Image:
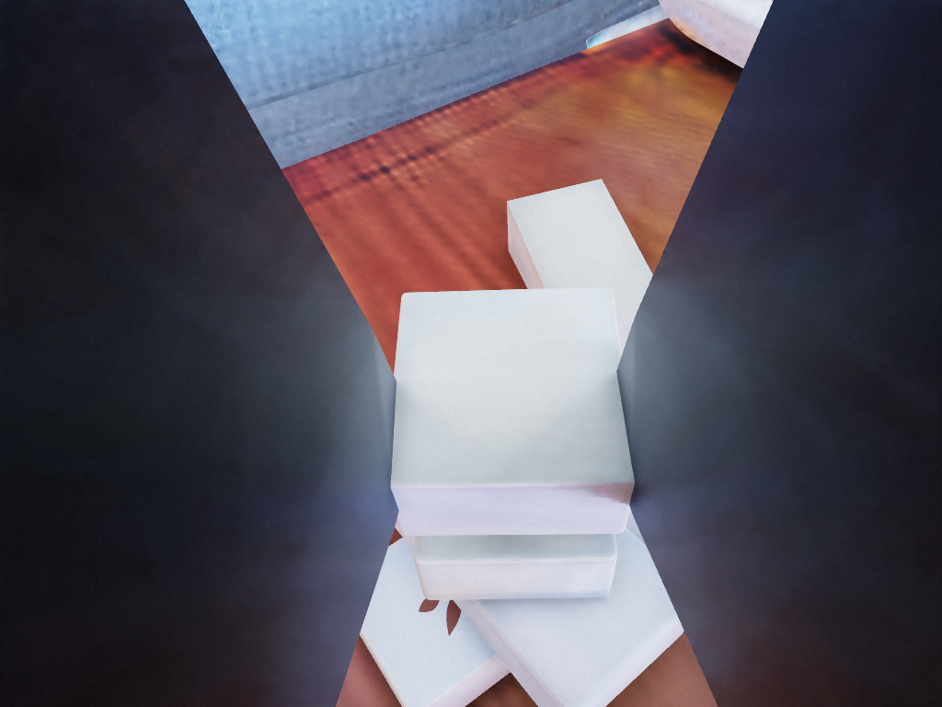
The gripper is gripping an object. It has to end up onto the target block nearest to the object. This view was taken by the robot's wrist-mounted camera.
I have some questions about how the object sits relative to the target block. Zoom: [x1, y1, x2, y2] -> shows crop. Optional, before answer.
[280, 227, 760, 707]
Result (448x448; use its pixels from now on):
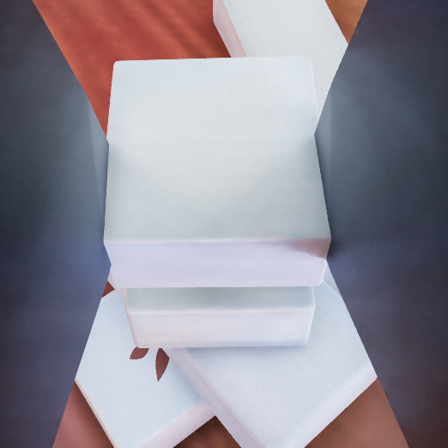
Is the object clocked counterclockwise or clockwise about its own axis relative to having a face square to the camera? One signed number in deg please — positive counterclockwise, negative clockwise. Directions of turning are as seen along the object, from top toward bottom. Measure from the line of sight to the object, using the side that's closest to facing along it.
-1
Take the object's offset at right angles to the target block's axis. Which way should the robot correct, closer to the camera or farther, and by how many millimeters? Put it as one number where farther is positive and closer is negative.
+4.0 mm
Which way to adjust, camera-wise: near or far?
Far.
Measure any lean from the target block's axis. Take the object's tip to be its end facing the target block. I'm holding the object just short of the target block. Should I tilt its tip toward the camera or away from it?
Toward the camera.
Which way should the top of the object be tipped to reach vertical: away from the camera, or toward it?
away
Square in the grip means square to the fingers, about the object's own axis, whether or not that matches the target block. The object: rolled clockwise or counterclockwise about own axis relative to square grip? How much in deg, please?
2° clockwise
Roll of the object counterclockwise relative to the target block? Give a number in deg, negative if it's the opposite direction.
-1
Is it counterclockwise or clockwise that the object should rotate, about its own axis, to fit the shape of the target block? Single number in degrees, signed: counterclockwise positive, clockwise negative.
1
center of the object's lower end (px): (214, 194)
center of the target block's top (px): (216, 229)
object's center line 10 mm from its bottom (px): (213, 158)
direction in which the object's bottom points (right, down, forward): [0.06, 0.59, 0.80]
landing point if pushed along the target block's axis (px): (216, 250)
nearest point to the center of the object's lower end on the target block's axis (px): (214, 173)
